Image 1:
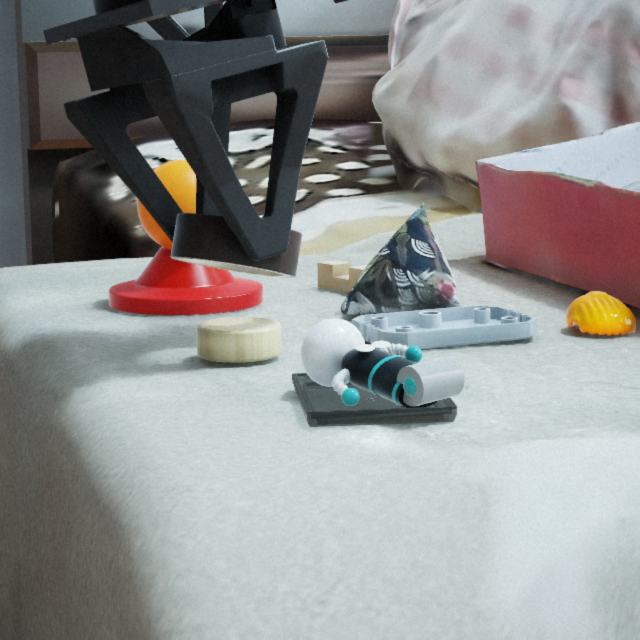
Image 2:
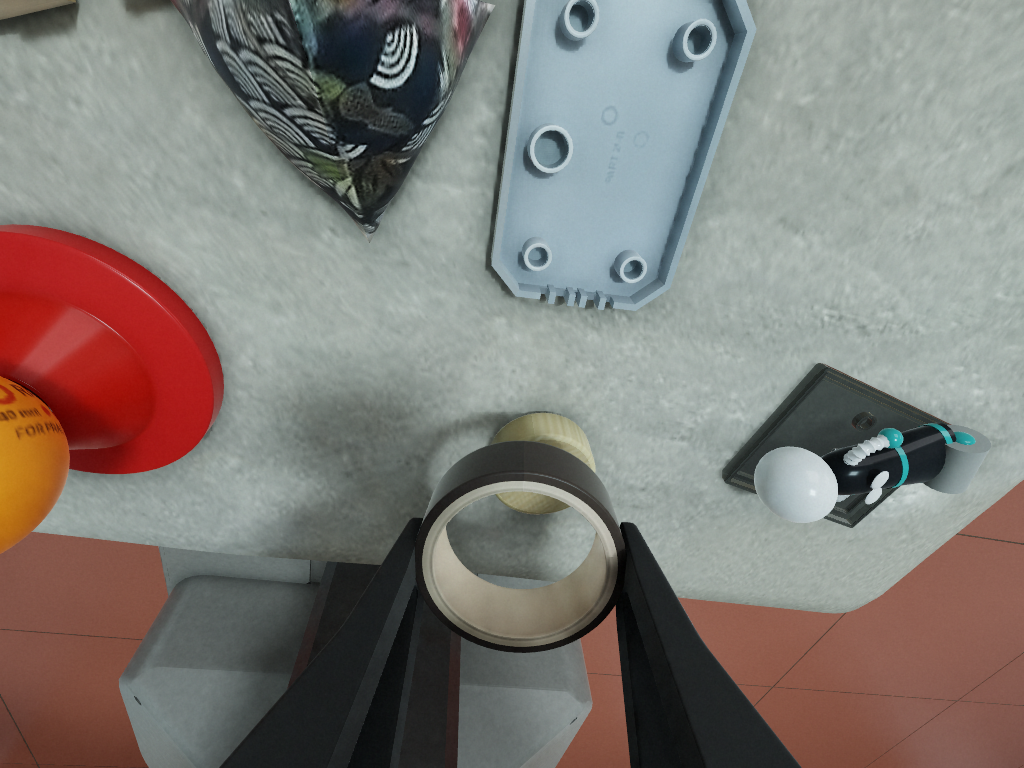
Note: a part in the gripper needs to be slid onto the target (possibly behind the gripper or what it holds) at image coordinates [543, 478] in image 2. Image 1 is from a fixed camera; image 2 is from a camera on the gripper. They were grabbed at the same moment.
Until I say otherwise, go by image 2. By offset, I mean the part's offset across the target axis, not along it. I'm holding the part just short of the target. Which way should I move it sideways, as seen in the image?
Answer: Right.

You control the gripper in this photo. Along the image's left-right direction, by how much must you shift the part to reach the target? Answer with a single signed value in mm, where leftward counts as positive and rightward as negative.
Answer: -8 mm

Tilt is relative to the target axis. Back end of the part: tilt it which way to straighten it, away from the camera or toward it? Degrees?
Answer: Away from the camera, 15.2°

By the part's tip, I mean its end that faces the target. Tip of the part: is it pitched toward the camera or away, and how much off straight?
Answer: Away, 15.2°

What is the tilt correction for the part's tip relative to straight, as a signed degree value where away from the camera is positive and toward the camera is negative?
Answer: -15.2°

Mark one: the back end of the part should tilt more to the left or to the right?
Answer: right

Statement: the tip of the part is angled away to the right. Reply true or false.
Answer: true

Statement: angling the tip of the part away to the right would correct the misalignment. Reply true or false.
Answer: false

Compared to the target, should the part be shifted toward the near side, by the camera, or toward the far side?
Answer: Toward the far side, 4 mm.

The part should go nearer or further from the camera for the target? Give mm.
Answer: Further, 4 mm.
